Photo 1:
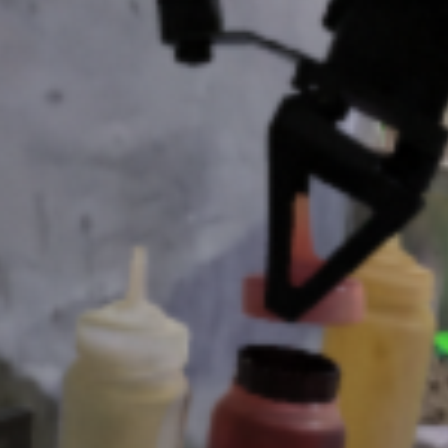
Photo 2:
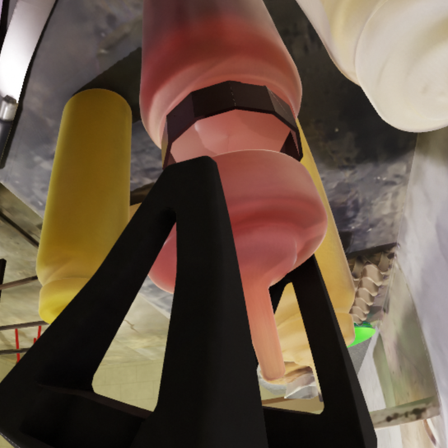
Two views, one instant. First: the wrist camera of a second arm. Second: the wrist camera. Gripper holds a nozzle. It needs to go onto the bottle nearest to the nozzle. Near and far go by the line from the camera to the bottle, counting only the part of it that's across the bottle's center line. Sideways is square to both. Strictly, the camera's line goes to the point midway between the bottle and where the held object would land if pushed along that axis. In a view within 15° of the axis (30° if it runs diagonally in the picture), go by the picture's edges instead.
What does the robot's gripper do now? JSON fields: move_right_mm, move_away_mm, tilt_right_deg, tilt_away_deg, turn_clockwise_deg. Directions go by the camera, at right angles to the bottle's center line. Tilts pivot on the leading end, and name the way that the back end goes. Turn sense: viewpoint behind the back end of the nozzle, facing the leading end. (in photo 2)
{"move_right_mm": 5.6, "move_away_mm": 1.8, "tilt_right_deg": -7, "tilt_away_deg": 1, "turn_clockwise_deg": 0}
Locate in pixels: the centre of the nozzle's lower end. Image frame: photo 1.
[302, 316]
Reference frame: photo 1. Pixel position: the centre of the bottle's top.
[288, 358]
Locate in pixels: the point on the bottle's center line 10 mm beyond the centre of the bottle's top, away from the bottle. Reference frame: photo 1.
[291, 337]
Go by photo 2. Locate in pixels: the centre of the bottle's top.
[234, 161]
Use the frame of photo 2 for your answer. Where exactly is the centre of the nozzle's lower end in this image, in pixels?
[226, 211]
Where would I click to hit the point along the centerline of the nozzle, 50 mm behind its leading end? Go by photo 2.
[270, 364]
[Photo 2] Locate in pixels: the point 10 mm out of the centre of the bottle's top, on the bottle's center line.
[239, 183]
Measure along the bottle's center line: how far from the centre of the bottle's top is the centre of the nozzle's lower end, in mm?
21 mm
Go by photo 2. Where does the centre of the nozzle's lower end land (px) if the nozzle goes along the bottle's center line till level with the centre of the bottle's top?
[218, 161]
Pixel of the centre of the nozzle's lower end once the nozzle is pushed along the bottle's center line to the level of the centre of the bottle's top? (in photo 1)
[296, 362]
